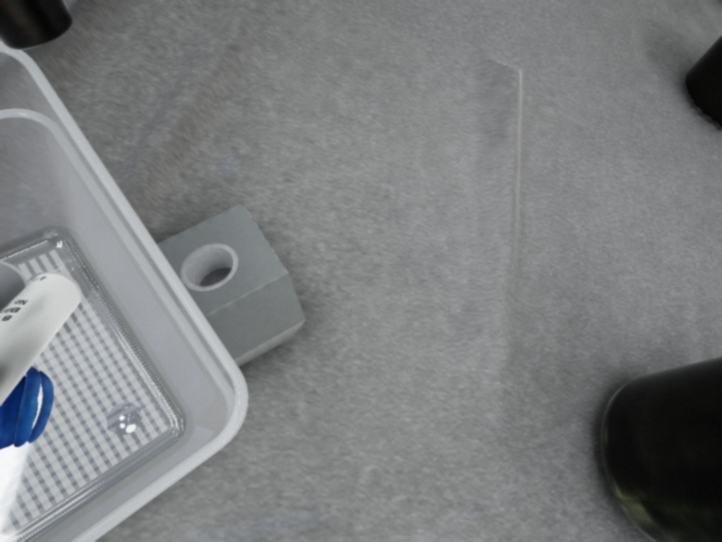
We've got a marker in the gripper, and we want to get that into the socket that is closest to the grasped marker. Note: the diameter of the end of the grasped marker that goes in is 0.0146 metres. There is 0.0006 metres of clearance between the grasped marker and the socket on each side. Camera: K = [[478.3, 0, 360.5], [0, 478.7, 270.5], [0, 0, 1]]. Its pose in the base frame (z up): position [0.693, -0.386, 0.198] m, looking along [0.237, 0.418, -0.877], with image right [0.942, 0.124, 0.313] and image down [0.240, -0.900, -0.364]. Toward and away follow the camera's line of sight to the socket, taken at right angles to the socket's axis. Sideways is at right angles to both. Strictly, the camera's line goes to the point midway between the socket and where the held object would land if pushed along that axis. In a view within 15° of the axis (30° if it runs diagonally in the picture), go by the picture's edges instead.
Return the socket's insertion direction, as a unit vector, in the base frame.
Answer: [0.42, -0.17, -0.89]

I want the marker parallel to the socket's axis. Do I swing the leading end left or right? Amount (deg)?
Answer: left, 2 degrees

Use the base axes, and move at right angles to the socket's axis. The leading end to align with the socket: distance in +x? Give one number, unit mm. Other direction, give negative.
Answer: +2.3

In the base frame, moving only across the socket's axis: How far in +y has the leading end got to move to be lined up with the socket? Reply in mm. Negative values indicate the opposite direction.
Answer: +4.3

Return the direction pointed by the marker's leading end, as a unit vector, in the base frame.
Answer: [0.51, -0.24, -0.83]

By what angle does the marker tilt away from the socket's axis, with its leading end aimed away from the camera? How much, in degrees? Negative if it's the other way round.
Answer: -8

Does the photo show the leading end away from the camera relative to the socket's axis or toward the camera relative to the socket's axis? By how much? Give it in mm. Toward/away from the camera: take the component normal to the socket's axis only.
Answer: toward, 1.7 mm

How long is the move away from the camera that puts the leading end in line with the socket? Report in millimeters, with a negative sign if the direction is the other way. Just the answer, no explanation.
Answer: +1.7

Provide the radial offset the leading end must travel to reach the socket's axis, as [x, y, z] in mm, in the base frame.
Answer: [2.3, 4.3, 0.2]

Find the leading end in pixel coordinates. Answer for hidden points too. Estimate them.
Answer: (42, 36)

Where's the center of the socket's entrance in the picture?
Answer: (209, 266)

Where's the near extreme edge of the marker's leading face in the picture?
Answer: (47, 45)

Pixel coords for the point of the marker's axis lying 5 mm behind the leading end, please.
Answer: (23, 8)

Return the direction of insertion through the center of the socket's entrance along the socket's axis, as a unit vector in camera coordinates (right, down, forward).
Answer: [0.09, 0.58, 0.81]

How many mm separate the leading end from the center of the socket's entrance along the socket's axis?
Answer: 79.6 mm

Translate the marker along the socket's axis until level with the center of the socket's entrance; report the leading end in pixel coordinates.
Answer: (198, 277)

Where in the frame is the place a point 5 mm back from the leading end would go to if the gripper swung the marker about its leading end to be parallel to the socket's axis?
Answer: (25, 8)
